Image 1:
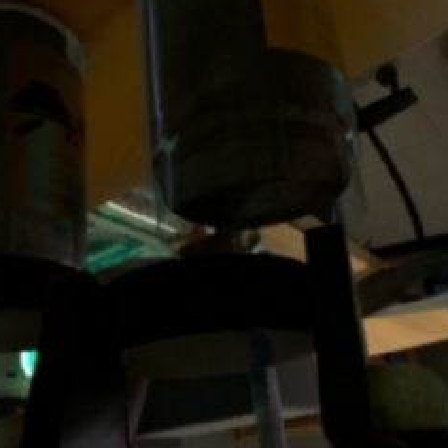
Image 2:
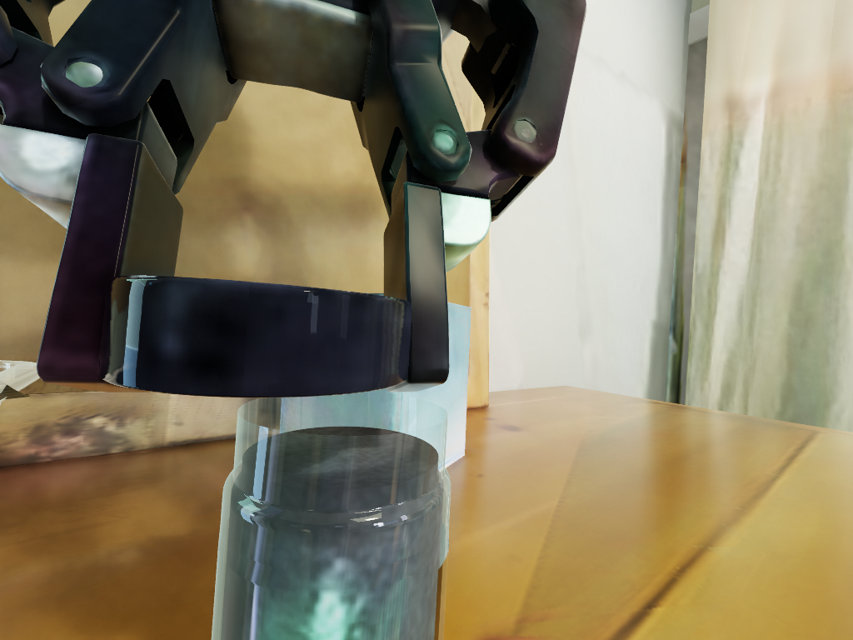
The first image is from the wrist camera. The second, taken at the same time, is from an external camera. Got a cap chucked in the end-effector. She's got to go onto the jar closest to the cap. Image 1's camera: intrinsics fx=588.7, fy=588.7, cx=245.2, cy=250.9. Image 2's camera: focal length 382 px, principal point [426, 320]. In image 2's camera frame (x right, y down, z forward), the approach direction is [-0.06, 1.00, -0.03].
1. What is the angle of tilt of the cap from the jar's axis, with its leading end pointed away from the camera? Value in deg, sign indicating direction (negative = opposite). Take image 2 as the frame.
1
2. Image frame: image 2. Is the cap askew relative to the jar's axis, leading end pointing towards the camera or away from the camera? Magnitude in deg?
Away, 1°
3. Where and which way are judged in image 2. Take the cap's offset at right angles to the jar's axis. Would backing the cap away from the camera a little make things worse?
No
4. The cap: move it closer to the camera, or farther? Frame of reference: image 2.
Farther
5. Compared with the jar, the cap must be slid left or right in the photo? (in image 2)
Right
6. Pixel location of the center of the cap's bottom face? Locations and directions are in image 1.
[210, 292]
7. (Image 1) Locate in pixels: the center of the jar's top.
[257, 189]
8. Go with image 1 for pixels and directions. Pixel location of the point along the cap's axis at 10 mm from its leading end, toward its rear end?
[215, 342]
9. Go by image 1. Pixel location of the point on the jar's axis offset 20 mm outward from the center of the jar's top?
[270, 287]
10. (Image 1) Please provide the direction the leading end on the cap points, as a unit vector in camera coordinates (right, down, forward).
[-0.11, -0.93, 0.35]
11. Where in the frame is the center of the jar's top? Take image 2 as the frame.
[345, 450]
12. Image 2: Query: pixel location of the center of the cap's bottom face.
[274, 371]
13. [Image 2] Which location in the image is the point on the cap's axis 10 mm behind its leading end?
[278, 311]
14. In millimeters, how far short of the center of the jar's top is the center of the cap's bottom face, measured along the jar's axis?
16 mm
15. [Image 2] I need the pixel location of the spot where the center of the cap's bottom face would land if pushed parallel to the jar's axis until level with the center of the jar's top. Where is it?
[267, 468]
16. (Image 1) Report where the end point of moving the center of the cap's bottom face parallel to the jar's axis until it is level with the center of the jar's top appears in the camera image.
[203, 219]
